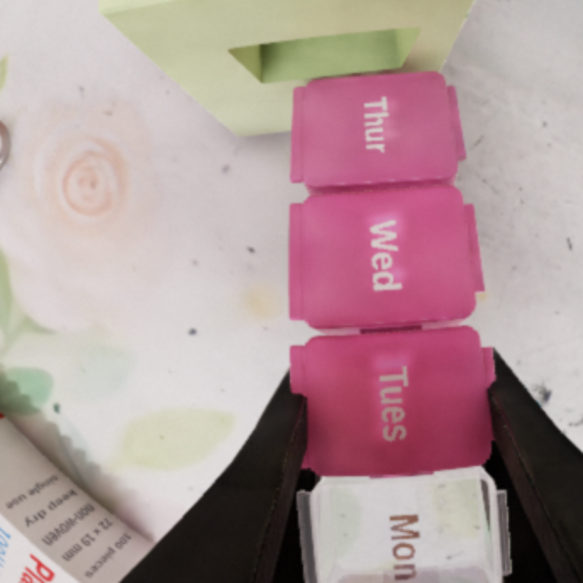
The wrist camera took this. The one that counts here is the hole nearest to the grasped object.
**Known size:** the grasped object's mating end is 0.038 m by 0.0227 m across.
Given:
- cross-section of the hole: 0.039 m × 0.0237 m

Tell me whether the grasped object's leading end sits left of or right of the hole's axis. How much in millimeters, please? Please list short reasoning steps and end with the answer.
Leading end at [376, 99], hole at [327, 57]
Gap along the axis ≈ 5.3 mm
Pushed straight in, it lands at [373, 80]
Its miss has a component of 43.2 px right
Scale that way ≈ 4.23 px/mm
Offset = 43.2 / 4.23 = 10.2 mm
Answer: Right, 10.2 mm

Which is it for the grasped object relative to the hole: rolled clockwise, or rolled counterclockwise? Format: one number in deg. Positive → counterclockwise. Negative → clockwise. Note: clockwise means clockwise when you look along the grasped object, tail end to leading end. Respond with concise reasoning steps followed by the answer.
Across its leading end, its midline runs from [313, 104] to [439, 95]
Matched to the hole, that would run from [312, 102] to [439, 97]
So it's rolled about 3° counterclockwise
Answer: +3

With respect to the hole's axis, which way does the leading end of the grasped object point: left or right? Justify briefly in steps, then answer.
Leading end at [376, 99]
50 mm back along its center line: [390, 299]
If it were straight, that would be at [403, 298]
The difference has a component of 15.3 px left
At about 4.43 px/mm, that's 15.3 / 4.43 = 3.5 mm
Its tail end leans asin(3.5 / 50) = 4° that way, so its leading end points right
Answer: Right

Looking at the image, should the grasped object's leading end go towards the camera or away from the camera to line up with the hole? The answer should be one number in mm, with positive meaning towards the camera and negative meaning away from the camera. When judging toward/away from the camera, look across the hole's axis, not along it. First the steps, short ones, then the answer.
Leading end at [376, 99], hole at [327, 57]
Gap along the axis ≈ 5.3 mm
Pushed straight in, it lands at [373, 80]
Its miss has a component of 27.4 px away from the camera
Scale that way ≈ 1.42 px/mm
Offset = 27.4 / 1.42 = 19.3 mm
Answer: +19.3

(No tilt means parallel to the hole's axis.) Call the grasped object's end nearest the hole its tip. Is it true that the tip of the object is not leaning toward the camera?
Yes
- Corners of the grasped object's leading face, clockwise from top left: [305, 78], [442, 68], [437, 117], [319, 126]
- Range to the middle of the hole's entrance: 10.3 cm
